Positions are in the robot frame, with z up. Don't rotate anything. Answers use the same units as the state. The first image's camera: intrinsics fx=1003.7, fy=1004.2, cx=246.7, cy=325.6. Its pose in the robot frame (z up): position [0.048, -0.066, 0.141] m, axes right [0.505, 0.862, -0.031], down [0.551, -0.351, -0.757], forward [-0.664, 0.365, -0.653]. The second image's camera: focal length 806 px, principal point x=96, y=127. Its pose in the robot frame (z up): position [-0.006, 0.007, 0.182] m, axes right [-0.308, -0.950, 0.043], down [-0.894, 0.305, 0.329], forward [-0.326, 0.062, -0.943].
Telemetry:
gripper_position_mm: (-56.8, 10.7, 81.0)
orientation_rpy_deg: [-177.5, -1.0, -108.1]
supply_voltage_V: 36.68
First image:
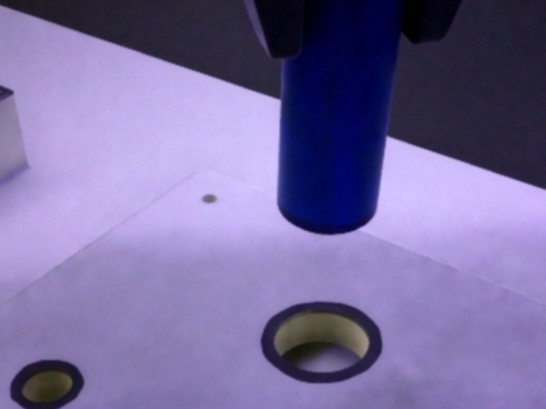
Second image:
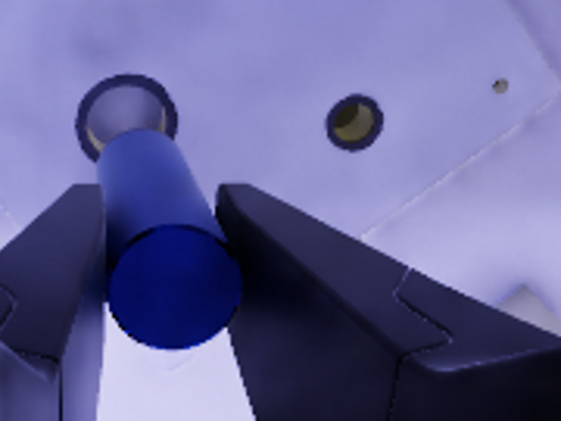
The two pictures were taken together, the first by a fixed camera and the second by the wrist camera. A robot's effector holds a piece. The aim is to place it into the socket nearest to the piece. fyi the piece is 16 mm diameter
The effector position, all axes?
(-56.8, 10.7, 81.0)
